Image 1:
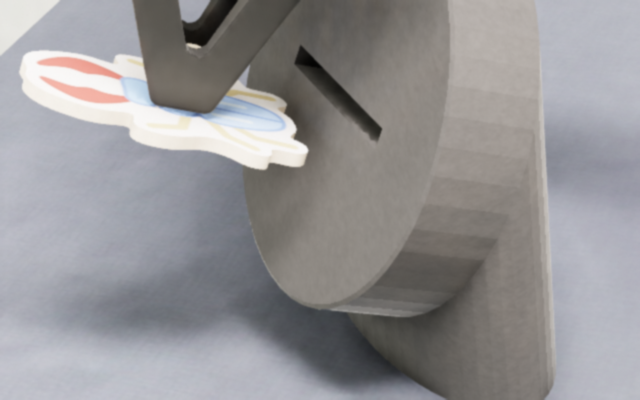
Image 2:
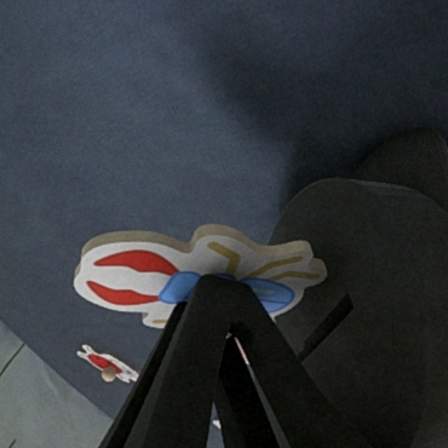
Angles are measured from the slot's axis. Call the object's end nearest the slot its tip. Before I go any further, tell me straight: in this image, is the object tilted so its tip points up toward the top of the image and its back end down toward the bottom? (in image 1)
No
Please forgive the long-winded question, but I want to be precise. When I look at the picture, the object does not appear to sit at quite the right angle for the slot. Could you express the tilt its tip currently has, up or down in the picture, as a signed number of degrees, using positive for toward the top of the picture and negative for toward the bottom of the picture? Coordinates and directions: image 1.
-3°
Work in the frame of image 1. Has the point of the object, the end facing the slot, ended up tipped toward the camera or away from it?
Toward the camera
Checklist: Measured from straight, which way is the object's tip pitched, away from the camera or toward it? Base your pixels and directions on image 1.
The tip is pitched 11° toward the camera.
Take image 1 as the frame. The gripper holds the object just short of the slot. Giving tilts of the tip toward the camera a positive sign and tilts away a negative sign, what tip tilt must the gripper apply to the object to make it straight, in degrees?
-11°
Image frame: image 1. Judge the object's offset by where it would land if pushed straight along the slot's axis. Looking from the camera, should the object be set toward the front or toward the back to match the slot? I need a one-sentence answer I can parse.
It should be set toward the front.
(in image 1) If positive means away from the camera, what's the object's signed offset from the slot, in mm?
+9 mm
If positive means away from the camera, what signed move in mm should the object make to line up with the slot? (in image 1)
-9 mm
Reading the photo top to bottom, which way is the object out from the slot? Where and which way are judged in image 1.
Toward the bottom
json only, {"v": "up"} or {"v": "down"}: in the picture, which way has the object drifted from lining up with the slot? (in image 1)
{"v": "down"}
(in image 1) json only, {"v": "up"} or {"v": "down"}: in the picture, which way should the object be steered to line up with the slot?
{"v": "up"}
